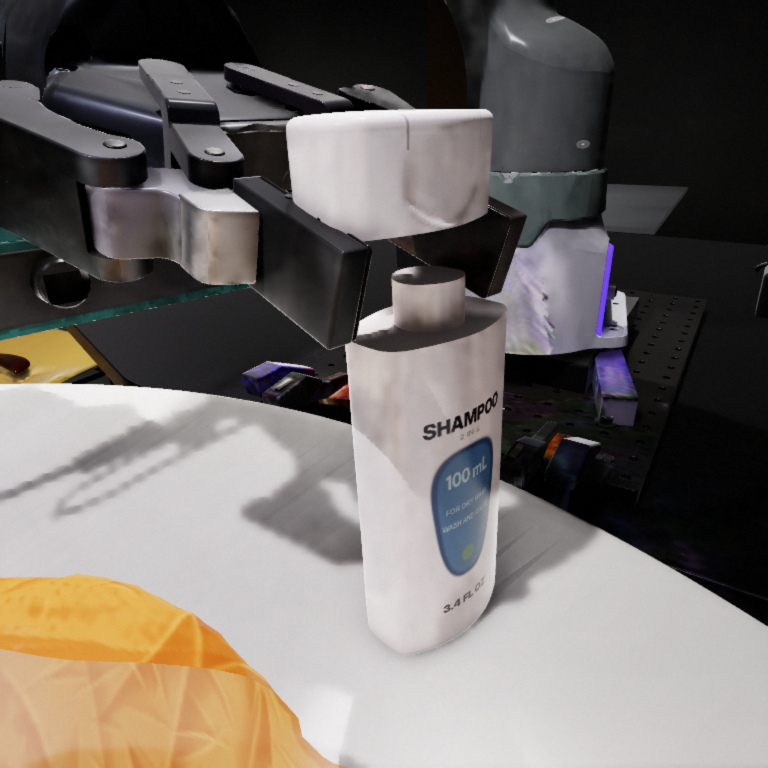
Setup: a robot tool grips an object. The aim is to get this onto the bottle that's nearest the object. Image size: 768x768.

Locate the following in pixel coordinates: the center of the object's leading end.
x=396, y=219
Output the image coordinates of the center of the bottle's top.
x=428, y=274
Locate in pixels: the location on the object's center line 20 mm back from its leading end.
x=395, y=119
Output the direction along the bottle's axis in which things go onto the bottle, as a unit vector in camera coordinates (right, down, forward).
[0.05, 0.91, 0.42]
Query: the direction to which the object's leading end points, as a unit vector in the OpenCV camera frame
[0.02, 0.89, 0.45]
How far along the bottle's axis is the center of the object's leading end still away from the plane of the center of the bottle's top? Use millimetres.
15 mm
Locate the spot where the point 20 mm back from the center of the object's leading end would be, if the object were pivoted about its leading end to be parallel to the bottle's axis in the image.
x=392, y=119
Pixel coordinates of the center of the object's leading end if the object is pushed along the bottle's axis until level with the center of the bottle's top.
x=399, y=285
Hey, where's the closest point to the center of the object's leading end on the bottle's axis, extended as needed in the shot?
x=426, y=211
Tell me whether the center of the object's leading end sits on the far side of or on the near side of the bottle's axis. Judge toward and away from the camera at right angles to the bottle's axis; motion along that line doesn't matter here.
Near side
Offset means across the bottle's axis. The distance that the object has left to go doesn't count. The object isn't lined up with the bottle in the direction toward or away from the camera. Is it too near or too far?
Too near
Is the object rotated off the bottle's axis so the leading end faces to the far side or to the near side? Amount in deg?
Far side, 1.9°
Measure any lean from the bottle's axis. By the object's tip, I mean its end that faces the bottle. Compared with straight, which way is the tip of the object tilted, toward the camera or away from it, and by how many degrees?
Away from the camera, 1.9°
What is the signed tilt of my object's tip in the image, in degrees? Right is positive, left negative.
-1.7°
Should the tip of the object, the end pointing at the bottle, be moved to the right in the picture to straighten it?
Yes
